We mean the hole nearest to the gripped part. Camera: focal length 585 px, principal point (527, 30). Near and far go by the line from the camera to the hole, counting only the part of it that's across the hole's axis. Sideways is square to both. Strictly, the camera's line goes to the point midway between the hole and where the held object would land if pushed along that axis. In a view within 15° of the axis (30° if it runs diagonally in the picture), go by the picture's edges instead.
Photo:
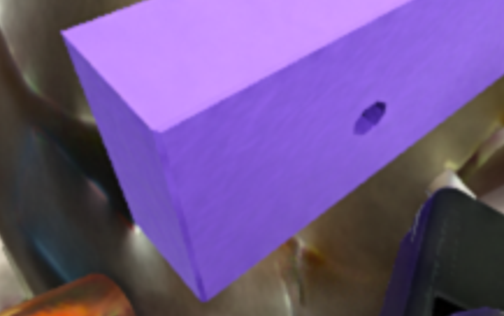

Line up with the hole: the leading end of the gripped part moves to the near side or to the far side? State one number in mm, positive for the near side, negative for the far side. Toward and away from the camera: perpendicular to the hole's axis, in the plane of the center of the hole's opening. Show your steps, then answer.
Leading end at (438, 180), hole at (370, 118)
Gap along the axis ≈ 16.9 mm
Pushed straight in, it lands at (372, 122)
Its miss has a component of 4.3 px to the far side
Scale that way ≈ 2.36 px/mm
Offset = 4.3 / 2.36 = 1.8 mm
Answer: +1.8

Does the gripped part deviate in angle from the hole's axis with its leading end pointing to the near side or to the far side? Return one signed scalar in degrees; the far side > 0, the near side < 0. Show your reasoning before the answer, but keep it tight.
If it were straight, the gripped part would be seen about 73° from end-on
It's seen about 78° from end-on
Its tail end leans 78 - 73 = 5° to the far side, so its leading end points to the near side
Answer: -5

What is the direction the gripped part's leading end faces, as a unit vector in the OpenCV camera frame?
[-0.69, -0.67, 0.29]
